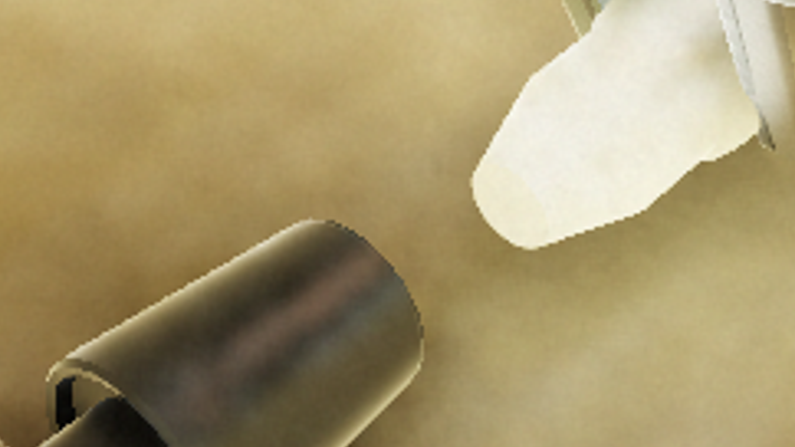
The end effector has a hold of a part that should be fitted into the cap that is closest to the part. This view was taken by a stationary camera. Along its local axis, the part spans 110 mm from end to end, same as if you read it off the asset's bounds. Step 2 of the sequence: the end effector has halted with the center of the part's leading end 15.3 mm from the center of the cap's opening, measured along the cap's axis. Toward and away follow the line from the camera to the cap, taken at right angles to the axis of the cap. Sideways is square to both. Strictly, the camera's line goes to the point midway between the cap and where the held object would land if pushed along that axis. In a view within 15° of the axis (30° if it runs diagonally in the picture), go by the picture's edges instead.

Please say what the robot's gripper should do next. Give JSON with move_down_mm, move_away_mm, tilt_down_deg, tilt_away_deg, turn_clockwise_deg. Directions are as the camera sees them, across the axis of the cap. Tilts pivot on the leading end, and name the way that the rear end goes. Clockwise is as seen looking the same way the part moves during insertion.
{"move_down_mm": -1.6, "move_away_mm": 3.4, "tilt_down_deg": 1, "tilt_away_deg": 4, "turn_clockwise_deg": 0}
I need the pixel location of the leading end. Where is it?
(509, 206)
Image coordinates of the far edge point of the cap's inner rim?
(314, 331)
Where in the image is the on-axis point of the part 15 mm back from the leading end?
(624, 112)
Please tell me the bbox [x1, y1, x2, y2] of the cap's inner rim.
[284, 221, 419, 382]
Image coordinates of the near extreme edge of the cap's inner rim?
(390, 271)
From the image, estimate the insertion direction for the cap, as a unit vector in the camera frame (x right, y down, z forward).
[-0.68, 0.46, -0.57]
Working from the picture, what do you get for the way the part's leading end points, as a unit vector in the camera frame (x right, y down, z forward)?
[-0.70, 0.50, -0.51]
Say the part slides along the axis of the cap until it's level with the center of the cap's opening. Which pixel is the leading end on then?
(382, 305)
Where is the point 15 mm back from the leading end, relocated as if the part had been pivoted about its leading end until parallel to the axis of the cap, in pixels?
(619, 120)
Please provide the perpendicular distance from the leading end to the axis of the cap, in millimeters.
3.8
